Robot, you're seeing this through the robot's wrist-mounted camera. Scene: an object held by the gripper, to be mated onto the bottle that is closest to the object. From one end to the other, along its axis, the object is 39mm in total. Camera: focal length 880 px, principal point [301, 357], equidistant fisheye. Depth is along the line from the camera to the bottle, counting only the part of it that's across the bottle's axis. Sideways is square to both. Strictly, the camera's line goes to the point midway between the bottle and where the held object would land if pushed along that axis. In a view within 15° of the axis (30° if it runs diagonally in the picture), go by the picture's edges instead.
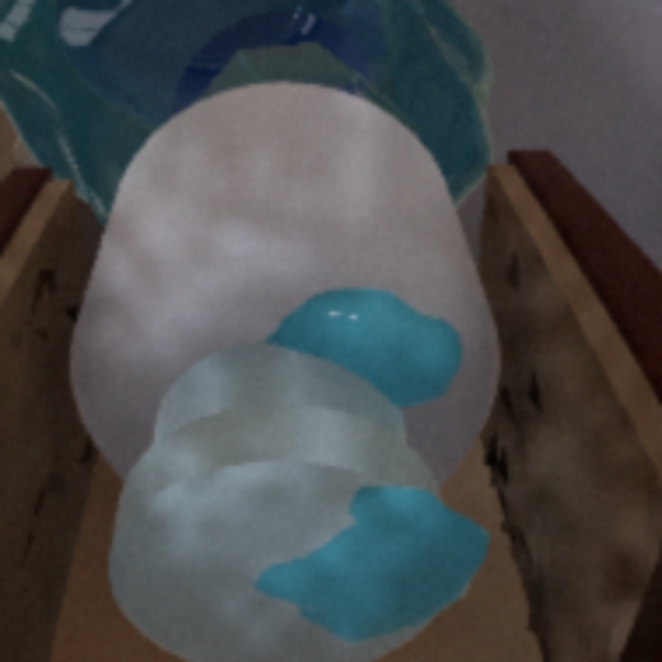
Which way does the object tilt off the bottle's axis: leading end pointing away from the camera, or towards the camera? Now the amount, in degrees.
2° towards

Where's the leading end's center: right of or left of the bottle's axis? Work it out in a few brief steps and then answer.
Leading end at [283, 247], bottle at [316, 183]
Gap along the axis ≈ 17.6 mm
Pushed straight on, it lands at [254, 185]
Its miss has a component of 55.0 px left
Scale that way ≈ 9.27 px/mm
Offset = 55.0 / 9.27 = 5.9 mm
So: Left

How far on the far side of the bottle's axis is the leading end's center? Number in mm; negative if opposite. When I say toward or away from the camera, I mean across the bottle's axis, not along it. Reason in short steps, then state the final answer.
Leading end at [283, 247], bottle at [316, 183]
Gap along the axis ≈ 17.6 mm
Pushed straight on, it lands at [254, 185]
Its miss has a component of 28.3 px towards the camera
Scale that way ≈ 8.62 px/mm
Offset = 28.3 / 8.62 = 3.3 mm
So: -3.3

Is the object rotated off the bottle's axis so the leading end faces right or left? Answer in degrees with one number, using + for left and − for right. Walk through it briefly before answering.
Leading end at [283, 247]
30 mm back along its center line: [287, 489]
If it were straight, that would be at [370, 437]
The difference has a component of 100.2 px left
At about 16.36 px/mm, that's 100.2 / 16.36 = 6.1 mm
Its tail end leans asin(6.1 / 30) = 12° that way, so its leading end points right
So: -12
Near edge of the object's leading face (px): [195, 103]
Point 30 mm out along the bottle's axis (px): [396, 302]
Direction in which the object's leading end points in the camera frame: [-0.03, -0.60, 0.80]
